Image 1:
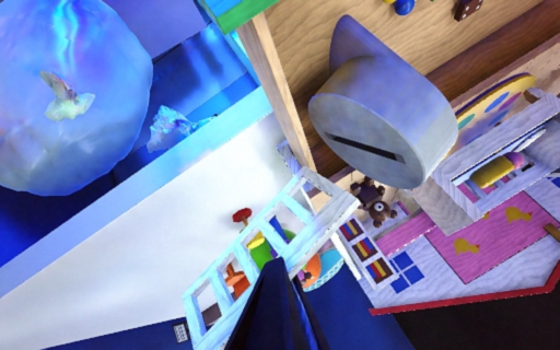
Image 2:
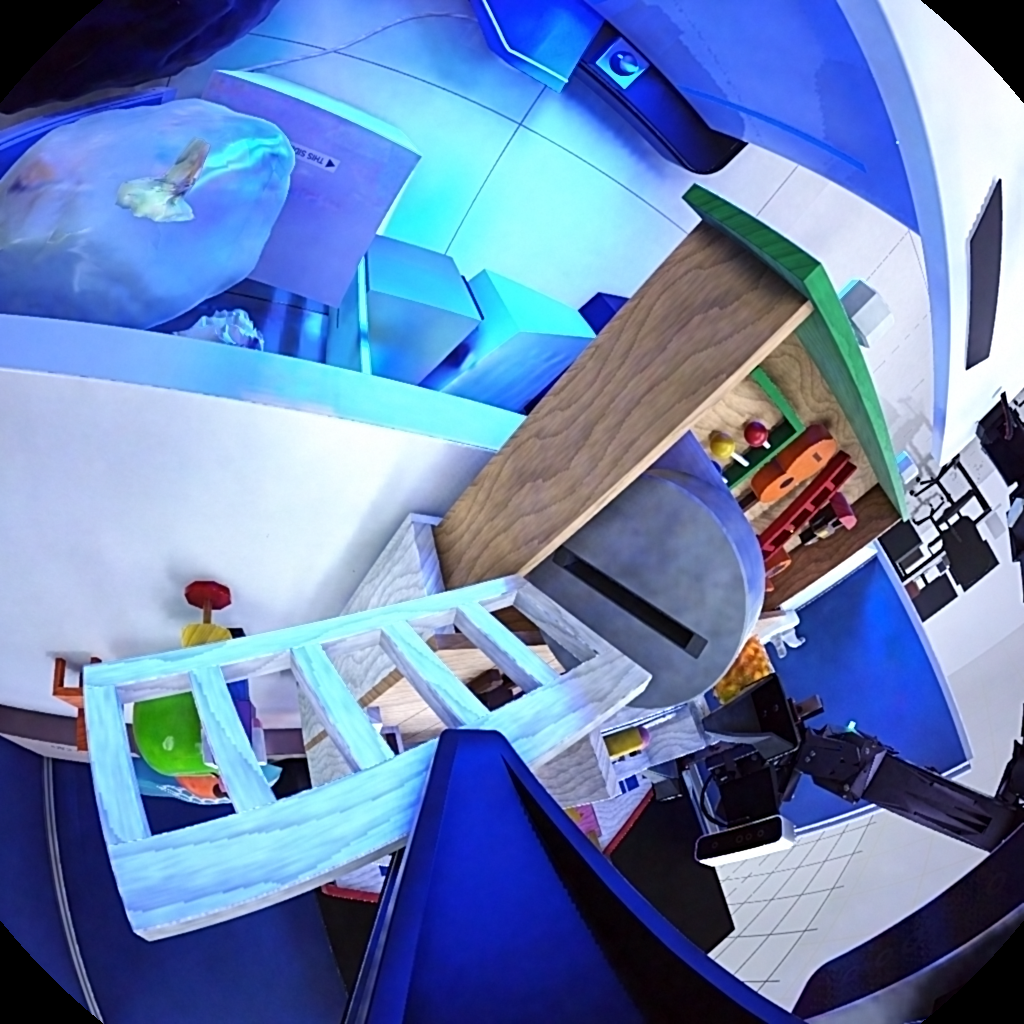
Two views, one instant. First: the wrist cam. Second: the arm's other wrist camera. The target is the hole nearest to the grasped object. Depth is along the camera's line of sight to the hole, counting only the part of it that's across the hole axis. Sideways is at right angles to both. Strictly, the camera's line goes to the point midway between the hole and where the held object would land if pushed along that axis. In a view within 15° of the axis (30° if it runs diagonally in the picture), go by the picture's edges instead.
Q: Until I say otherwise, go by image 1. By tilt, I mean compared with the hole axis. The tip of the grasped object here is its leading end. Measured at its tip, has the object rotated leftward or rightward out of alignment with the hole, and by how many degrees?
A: Rightward, 2.8°

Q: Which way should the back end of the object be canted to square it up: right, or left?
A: It should be canted right.

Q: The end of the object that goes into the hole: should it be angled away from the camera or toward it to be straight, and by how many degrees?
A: Away from the camera, 2.7°

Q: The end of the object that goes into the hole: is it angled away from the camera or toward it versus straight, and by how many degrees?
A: Toward the camera, 2.7°
